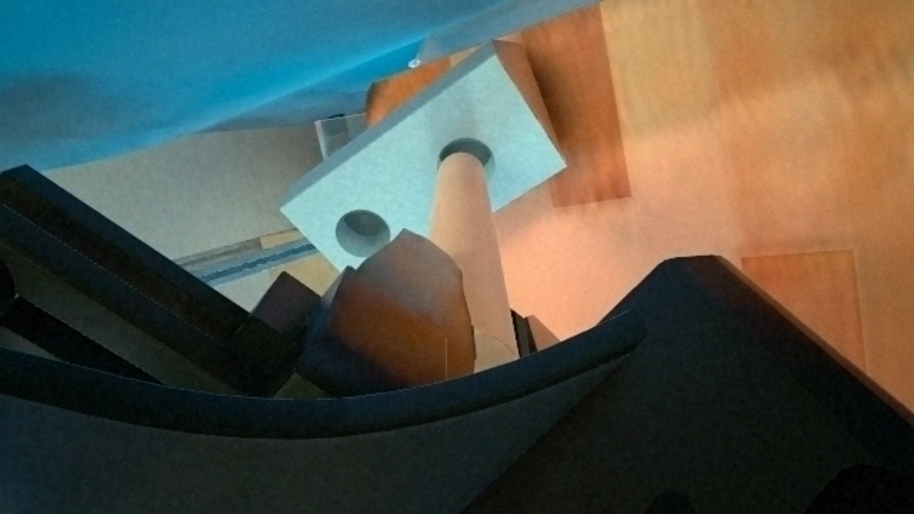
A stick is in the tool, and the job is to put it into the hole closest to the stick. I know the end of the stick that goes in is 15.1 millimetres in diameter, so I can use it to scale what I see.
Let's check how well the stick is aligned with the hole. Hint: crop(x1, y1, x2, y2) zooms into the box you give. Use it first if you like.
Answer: crop(380, 130, 620, 370)
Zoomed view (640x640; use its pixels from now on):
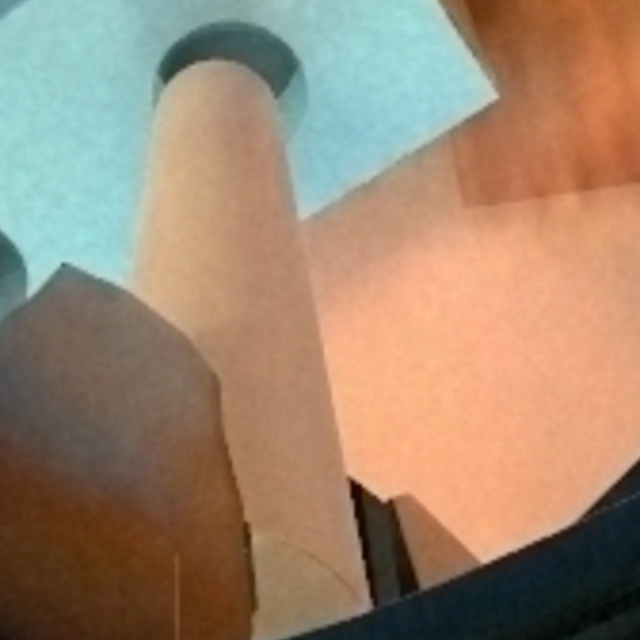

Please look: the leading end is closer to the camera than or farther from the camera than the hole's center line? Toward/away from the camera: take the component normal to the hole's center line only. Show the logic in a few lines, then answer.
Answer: Leading end at (217, 121), hole at (230, 96)
Gap along the axis ≈ 3.1 mm
Pushed straight in, it lands at (216, 110)
Its miss has a component of 13.8 px farther from the camera
Scale that way ≈ 7.68 px/mm
Offset = 13.8 / 7.68 = 1.8 mm
=> Farther

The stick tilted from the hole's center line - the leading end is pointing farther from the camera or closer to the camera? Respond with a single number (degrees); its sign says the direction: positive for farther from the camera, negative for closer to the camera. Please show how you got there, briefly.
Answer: Leading end at (217, 121)
50 mm back along its center line: (222, 252)
If it were straight, that would be at (228, 336)
The difference has a component of 80.1 px closer to the camera
At about 9.54 px/mm, that's 80.1 / 9.54 = 8.4 mm
Its rear end leans asin(8.4 / 50) = 10° that way, so its leading end points farther from the camera
=> 10
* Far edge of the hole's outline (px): (234, 167)
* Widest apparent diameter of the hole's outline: 156 px
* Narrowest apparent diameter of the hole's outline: 146 px
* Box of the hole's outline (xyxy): [152, 21, 307, 167]
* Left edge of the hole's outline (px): (151, 101)
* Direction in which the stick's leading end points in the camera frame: [0.00, -0.37, 0.93]
